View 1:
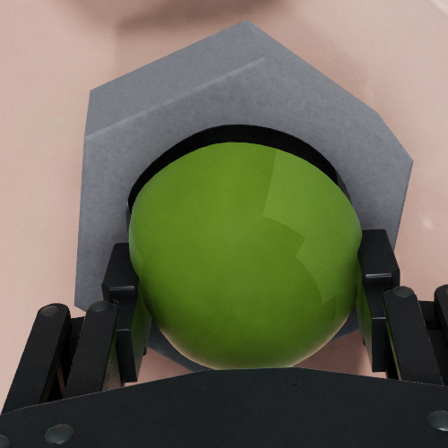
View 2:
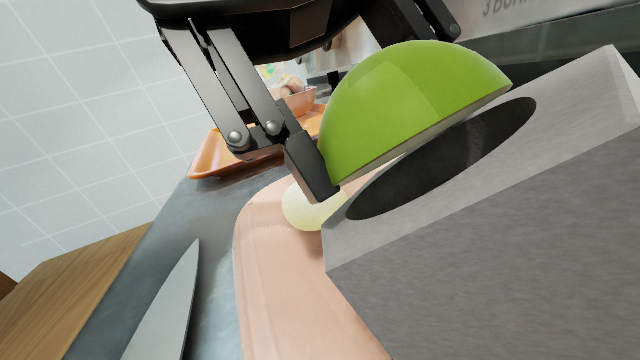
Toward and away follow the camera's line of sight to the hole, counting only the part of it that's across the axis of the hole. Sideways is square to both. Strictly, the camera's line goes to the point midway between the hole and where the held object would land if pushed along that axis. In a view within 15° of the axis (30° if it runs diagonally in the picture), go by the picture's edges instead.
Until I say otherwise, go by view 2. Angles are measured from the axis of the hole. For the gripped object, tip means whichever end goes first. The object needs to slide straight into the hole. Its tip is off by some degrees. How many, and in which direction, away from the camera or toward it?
9 degrees, toward the camera.
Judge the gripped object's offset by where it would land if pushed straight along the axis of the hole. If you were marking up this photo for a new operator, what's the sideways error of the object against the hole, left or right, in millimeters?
Left, 1 mm
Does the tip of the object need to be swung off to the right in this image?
Yes.
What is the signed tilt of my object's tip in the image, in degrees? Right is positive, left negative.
-6°
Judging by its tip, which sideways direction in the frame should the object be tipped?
Right
